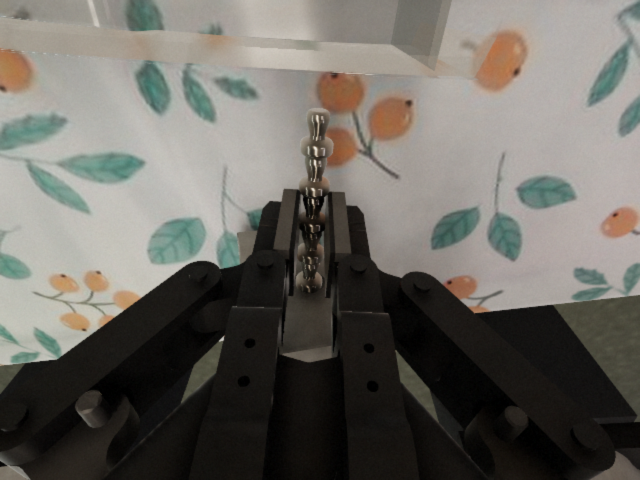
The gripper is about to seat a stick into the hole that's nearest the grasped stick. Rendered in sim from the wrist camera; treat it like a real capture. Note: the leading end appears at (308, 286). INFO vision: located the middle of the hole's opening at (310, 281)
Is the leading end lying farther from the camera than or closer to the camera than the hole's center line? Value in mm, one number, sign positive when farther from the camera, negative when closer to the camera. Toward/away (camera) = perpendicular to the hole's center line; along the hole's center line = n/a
-5.3

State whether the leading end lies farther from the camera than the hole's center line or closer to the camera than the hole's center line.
Closer

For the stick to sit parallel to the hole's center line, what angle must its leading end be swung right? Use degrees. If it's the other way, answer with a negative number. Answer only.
1
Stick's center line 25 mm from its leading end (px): (311, 240)
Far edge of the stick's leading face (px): (309, 278)
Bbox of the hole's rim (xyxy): [294, 271, 325, 291]
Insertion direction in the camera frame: [-0.05, 0.84, 0.54]
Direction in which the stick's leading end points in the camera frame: [-0.06, 0.83, 0.55]
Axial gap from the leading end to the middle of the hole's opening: 1.4 mm
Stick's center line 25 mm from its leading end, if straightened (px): (310, 240)
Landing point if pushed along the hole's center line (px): (308, 288)
